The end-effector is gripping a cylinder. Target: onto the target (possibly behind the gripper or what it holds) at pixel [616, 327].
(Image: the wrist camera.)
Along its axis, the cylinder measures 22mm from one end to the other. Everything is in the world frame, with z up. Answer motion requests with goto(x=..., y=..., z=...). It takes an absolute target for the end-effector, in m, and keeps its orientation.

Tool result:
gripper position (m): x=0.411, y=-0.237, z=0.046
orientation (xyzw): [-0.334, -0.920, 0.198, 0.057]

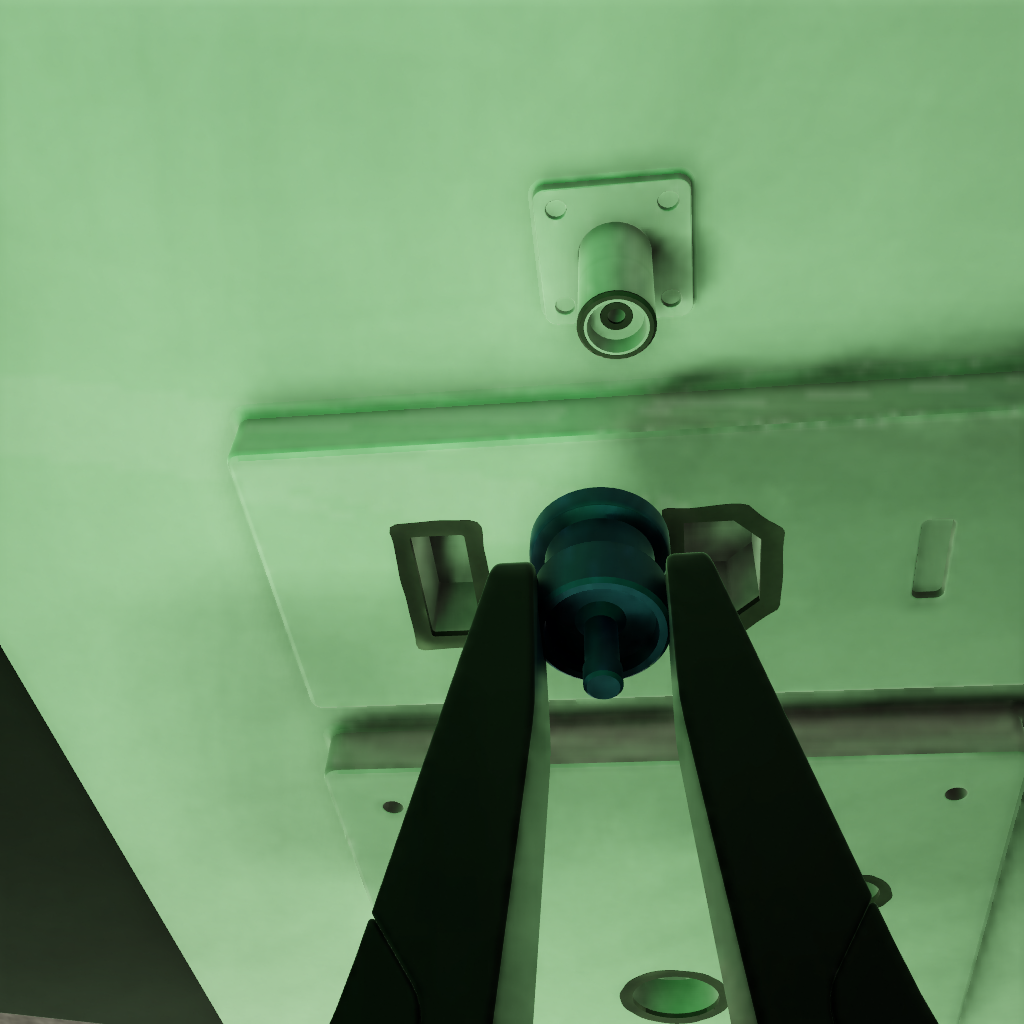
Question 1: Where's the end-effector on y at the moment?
-0.237 m
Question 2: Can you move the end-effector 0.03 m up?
goto(x=0.411, y=-0.237, z=0.076)
